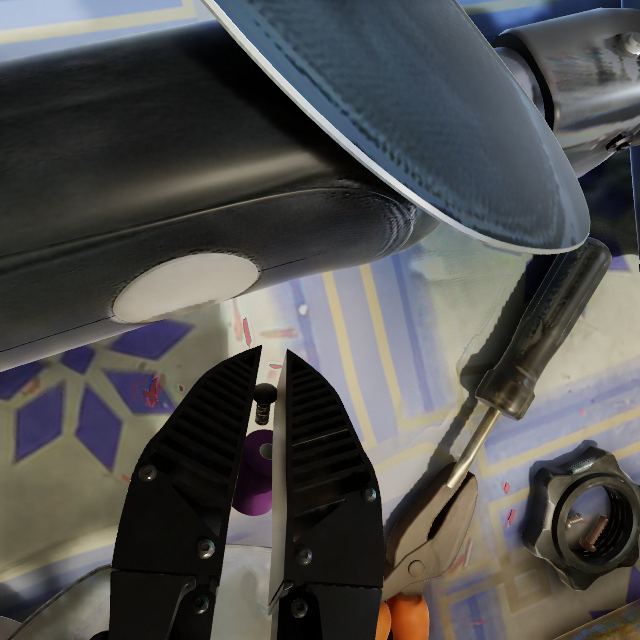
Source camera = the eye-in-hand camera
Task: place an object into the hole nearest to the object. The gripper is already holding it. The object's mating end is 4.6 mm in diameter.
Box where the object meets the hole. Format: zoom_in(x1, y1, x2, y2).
zoom_in(210, 370, 320, 480)
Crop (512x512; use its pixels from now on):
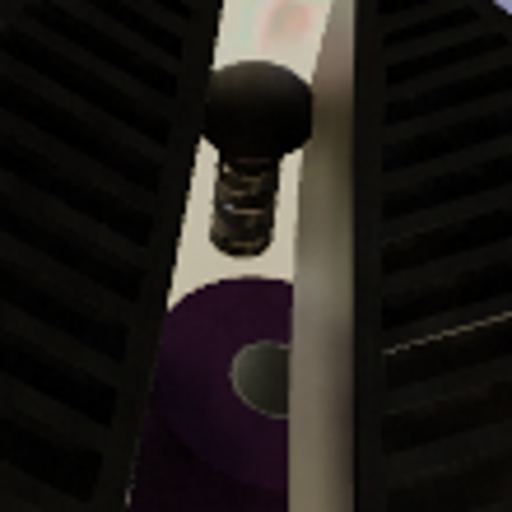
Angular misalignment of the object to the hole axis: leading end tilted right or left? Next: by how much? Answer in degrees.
11° right
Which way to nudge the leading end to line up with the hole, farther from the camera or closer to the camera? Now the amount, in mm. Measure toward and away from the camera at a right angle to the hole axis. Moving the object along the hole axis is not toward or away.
1.8 mm closer
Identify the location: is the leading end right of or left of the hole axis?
left
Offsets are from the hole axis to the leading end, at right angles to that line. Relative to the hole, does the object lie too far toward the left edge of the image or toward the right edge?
It lies too far toward the left edge.
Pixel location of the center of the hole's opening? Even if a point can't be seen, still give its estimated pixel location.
[275, 379]
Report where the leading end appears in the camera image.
[239, 254]
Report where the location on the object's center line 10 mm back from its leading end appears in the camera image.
[250, 153]
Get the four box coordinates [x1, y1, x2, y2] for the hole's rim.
[234, 345, 316, 414]
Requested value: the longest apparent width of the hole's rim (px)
85
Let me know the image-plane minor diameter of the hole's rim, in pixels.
65
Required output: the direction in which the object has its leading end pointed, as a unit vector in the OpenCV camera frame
[-0.14, 0.81, 0.57]
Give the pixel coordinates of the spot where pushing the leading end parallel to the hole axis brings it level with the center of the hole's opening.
[208, 329]
